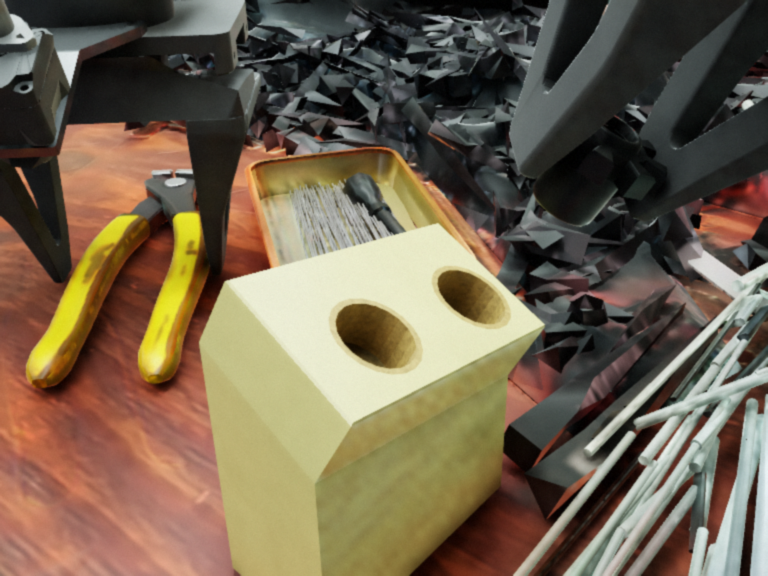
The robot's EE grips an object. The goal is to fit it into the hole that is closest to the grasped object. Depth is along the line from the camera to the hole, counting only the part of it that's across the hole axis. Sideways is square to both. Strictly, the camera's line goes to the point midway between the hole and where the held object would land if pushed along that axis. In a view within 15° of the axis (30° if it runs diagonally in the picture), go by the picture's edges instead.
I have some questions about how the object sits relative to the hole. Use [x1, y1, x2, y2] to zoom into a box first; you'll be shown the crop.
[330, 10, 690, 370]
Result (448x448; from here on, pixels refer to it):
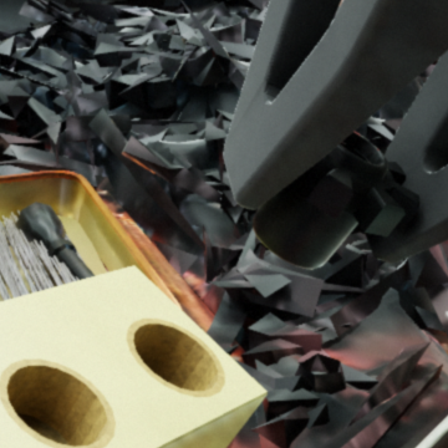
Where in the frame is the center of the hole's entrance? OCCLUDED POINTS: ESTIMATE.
(176,356)
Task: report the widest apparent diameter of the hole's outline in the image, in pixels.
95 px
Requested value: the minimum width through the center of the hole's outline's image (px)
50 px
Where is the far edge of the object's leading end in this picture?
(294,230)
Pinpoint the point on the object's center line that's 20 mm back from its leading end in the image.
(358,145)
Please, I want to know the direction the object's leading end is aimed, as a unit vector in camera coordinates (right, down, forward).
[-0.43, 0.70, 0.56]
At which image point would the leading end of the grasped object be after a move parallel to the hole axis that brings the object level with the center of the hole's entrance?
(185,387)
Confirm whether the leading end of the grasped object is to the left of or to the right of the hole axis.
right
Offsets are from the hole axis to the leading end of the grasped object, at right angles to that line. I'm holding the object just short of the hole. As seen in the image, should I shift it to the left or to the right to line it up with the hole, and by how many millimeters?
To the left, 5 mm
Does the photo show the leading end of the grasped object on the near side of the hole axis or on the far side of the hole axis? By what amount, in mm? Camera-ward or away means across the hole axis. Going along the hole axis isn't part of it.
near side, 7 mm
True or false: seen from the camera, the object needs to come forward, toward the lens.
False
